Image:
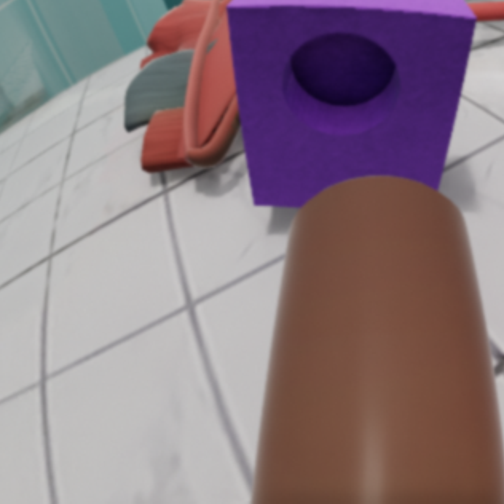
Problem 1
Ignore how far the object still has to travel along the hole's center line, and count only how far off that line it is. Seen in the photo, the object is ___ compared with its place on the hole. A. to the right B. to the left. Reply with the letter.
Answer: A
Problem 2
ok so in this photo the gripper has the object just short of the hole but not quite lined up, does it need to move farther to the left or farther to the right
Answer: farther to the left
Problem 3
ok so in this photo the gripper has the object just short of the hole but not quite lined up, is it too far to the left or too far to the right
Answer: too far to the right
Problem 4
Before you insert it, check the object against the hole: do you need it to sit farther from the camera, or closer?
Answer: Closer
